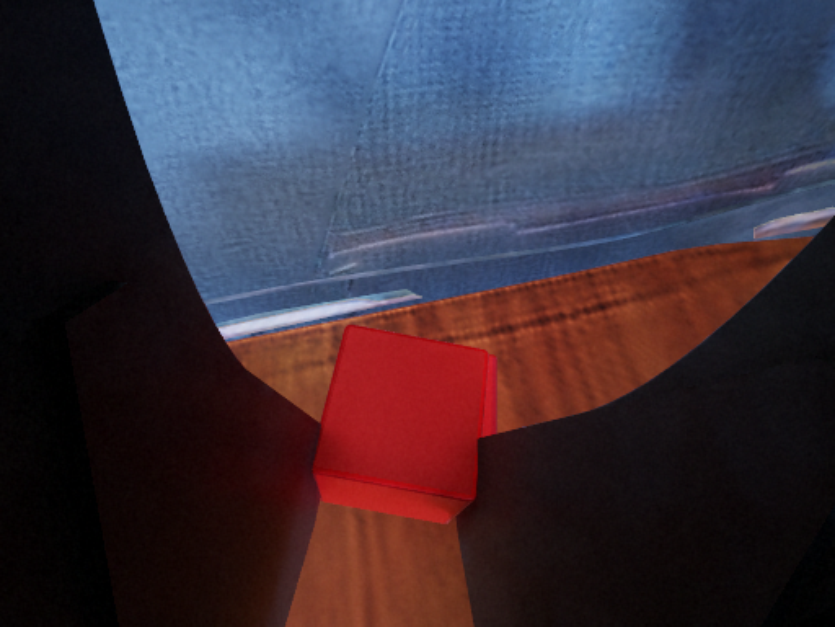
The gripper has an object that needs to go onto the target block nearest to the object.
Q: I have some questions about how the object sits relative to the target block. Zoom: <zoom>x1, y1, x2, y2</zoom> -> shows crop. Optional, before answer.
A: <zoom>210, 237, 600, 627</zoom>
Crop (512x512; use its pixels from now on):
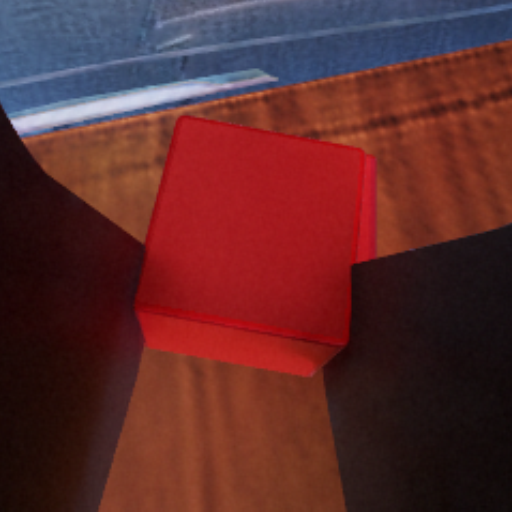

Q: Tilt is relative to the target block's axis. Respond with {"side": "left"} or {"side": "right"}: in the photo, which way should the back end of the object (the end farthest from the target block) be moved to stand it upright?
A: {"side": "left"}

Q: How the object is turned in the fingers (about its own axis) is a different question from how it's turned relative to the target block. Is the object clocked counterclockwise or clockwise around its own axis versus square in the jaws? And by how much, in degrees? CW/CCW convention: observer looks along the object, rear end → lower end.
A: clockwise, 5°

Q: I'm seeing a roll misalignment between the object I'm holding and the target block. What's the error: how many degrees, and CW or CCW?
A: 4° CW

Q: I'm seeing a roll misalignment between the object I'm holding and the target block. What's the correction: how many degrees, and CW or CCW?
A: 4° CCW

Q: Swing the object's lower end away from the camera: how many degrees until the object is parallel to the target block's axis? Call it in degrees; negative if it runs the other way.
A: -5

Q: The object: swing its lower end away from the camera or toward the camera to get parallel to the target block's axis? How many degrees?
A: toward, 5°

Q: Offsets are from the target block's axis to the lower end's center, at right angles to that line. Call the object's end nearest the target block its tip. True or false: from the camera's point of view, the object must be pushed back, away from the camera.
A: True

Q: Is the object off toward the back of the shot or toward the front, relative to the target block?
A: Toward the front
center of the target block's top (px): [306, 211]
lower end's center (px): [242, 276]
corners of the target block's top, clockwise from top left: [244, 146], [377, 152], [377, 285], [229, 276]
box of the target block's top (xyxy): [229, 146, 377, 285]
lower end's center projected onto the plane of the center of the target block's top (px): [249, 299]
